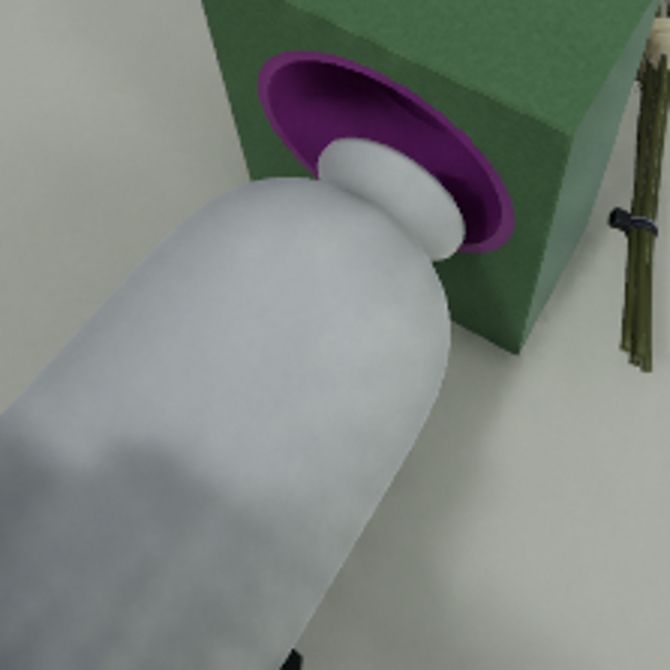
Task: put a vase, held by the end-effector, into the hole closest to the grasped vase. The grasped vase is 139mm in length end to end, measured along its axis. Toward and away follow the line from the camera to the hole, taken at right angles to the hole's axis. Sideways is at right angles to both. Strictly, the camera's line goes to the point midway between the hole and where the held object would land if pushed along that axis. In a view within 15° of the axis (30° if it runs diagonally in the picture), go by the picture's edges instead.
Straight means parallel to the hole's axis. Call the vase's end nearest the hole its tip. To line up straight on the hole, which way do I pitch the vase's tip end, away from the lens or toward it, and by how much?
Toward the lens, 5.3°
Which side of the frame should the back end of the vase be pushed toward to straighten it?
Right
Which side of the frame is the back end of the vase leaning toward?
Left
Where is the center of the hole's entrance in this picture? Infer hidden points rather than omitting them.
x=381, y=158
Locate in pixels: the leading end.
x=391, y=197
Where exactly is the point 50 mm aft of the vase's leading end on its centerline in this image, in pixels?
x=285, y=340
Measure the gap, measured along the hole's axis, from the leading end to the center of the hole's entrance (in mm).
9 mm
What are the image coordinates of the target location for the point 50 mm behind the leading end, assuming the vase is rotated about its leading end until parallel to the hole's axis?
x=288, y=349
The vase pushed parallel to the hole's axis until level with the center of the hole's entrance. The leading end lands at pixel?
x=408, y=173
